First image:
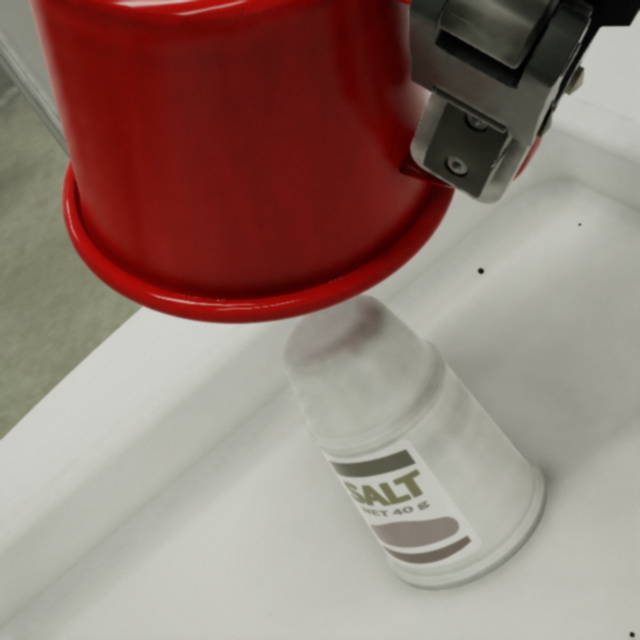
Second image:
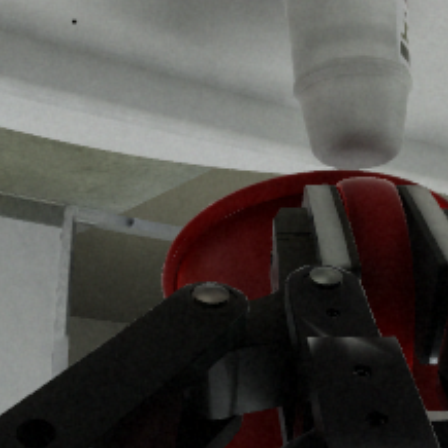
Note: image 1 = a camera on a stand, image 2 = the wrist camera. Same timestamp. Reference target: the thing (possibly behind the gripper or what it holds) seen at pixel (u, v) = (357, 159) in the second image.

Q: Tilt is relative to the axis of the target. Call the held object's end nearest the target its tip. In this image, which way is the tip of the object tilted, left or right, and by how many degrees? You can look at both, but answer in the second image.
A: Left, 4 degrees

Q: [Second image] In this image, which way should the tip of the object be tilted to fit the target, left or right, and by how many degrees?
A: Right, 4 degrees

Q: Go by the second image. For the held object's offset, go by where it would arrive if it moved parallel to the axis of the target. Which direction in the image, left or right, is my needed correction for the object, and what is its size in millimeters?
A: Right, 12.2 mm

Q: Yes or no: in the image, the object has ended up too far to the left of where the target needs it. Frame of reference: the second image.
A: Yes

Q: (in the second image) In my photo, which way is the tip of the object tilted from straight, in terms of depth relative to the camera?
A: Away from the camera

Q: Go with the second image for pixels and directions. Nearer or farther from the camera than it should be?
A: farther

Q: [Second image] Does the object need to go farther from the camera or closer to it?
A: Closer to the camera, by 1.4 mm.
